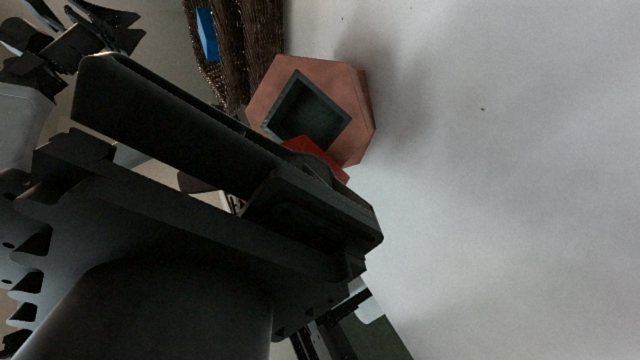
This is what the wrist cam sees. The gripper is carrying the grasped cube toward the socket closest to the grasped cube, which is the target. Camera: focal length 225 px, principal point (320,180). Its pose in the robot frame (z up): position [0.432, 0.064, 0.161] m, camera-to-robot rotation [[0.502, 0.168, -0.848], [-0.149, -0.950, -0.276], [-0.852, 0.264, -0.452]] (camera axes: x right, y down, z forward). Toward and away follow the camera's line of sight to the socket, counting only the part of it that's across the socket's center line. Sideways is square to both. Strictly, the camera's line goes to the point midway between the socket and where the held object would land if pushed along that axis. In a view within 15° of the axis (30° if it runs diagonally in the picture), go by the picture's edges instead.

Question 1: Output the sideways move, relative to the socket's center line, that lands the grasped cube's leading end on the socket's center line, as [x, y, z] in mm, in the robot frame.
[-2.7, 43.3, 2.5]
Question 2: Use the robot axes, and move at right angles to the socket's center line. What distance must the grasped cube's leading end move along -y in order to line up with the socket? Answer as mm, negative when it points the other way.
-43
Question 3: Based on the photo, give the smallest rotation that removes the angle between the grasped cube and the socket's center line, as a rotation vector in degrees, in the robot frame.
[0, 0, 0]
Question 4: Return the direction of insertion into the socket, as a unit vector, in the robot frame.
[-0.68, 0.00, -0.74]
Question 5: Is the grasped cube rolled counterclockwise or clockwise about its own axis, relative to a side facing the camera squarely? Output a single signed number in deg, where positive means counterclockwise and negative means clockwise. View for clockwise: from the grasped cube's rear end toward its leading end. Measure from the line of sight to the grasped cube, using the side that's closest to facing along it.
6
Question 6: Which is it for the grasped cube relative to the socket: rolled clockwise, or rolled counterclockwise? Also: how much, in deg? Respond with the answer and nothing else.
clockwise, 1°
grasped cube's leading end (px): (309,176)
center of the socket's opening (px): (303,122)
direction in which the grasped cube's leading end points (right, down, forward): [0.30, -0.31, 0.90]
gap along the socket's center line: 15 mm
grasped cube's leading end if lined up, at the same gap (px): (296,124)
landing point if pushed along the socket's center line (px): (314,171)
